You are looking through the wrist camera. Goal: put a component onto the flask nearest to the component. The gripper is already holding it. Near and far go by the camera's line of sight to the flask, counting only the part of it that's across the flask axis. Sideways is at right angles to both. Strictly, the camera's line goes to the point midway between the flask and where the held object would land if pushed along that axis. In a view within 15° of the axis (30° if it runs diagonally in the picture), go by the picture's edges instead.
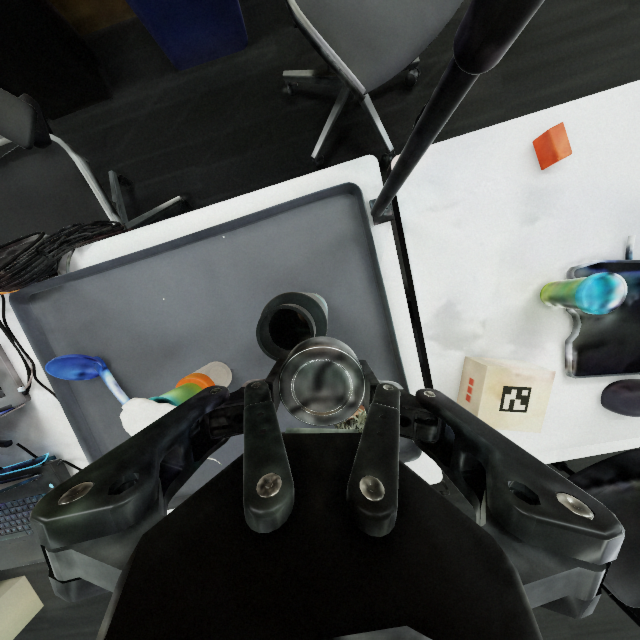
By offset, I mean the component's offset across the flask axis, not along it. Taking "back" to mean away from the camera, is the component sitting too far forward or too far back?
too far back

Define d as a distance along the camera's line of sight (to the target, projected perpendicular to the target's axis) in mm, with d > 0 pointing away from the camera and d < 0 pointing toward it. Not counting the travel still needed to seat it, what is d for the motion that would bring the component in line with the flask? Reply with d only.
-11

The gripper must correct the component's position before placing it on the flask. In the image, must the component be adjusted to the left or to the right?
To the left

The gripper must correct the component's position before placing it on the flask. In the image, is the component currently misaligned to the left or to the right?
To the right
